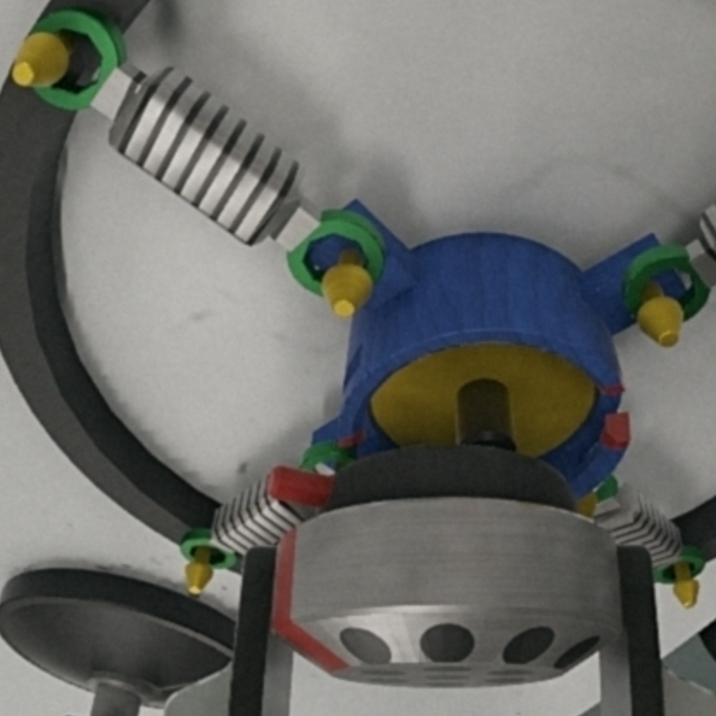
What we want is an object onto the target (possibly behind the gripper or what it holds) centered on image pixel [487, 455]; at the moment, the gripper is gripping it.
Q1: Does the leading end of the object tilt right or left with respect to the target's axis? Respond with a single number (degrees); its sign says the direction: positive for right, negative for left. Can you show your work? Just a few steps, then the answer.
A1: Leading end at (446, 495)
30 mm back along its center line: (446, 649)
If it were straight, that would be at (448, 637)
The difference has a component of 3.3 px left
At about 5.72 px/mm, that's 3.3 / 5.72 = 0.6 mm
Its back end leans asin(0.6 / 30) = 1° that way, so its leading end points right
Final answer: 1
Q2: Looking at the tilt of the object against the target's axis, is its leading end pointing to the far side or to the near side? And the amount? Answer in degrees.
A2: near side, 15°
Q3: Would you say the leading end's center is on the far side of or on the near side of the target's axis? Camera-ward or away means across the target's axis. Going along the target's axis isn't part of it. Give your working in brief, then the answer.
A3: Leading end at (446, 495), target at (487, 455)
Gap along the axis ≈ 8.4 mm
Pushed straight on, it lands at (446, 462)
Its miss has a component of 4.3 px to the far side
Scale that way ≈ 3.16 px/mm
Offset = 4.3 / 3.16 = 1.4 mm
Final answer: far side
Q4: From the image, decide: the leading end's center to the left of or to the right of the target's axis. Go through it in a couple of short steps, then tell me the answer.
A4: Leading end at (446, 495), target at (487, 455)
Gap along the axis ≈ 8.4 mm
Pushed straight on, it lands at (446, 462)
Its miss has a component of 41.5 px left
Scale that way ≈ 4.98 px/mm
Offset = 41.5 / 4.98 = 8.3 mm
Final answer: left
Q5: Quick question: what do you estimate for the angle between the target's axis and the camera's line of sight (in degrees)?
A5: 51°
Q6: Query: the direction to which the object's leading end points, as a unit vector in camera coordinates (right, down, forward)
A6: [0.02, -0.90, 0.44]
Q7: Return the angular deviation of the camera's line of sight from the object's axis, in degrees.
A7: 69°
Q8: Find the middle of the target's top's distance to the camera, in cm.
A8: 13.8 cm
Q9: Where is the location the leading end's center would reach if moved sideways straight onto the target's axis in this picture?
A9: (489, 489)
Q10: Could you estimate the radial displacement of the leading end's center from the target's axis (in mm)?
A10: 8.4 mm
